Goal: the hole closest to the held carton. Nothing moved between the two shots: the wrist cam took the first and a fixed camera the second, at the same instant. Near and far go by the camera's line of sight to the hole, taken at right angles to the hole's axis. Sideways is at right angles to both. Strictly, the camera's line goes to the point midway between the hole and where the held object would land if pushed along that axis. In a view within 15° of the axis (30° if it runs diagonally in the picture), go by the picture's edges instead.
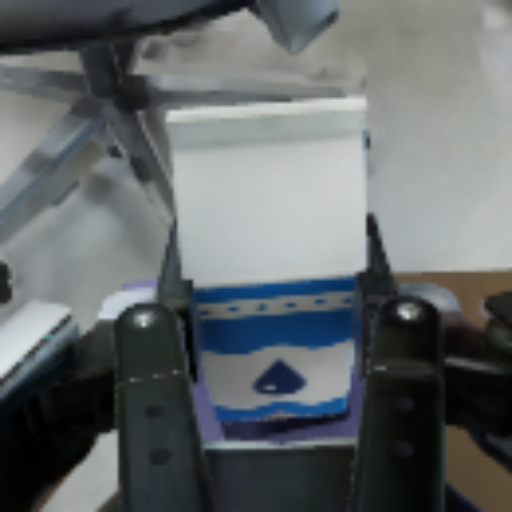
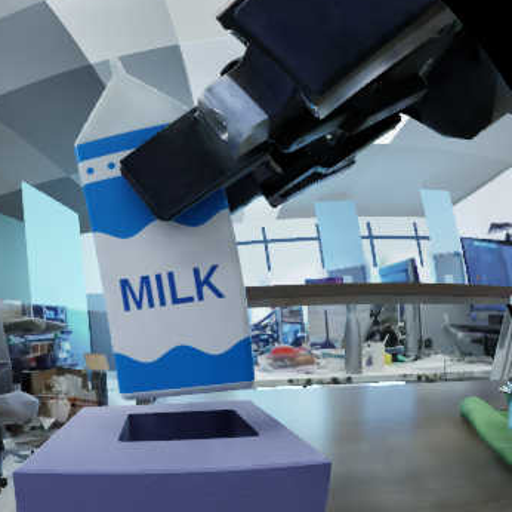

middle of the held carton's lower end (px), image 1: (277, 362)
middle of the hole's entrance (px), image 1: (275, 371)
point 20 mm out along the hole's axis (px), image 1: (278, 346)
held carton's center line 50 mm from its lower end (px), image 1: (273, 274)
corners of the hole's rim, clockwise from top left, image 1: (203, 326), (321, 306), (353, 419), (224, 444)
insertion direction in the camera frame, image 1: [-0.03, 0.50, 0.87]
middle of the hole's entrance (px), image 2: (185, 423)
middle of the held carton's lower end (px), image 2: (190, 386)
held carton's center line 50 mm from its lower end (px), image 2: (165, 230)
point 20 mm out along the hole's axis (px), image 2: (183, 361)
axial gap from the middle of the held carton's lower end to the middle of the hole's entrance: 12.2 mm
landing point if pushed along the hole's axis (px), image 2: (191, 423)
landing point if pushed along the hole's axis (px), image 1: (275, 377)
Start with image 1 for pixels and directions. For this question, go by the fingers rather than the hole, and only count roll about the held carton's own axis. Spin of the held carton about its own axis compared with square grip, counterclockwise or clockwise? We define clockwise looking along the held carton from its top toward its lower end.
counterclockwise
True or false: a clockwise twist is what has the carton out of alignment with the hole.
True
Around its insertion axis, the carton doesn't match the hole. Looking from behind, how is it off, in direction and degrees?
Clockwise by 7.7°
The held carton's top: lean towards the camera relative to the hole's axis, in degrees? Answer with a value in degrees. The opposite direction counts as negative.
-2.9
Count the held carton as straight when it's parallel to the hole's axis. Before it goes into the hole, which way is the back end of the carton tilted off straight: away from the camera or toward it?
The back end is tilted 2.9° away from the camera.
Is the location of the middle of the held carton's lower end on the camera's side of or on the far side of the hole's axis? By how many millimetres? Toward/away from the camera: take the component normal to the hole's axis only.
camera's side, 2.0 mm
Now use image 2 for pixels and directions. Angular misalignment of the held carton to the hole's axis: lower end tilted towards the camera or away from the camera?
away
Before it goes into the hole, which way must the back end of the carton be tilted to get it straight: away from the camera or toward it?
The back end must be tilted 3.5° away from the camera.
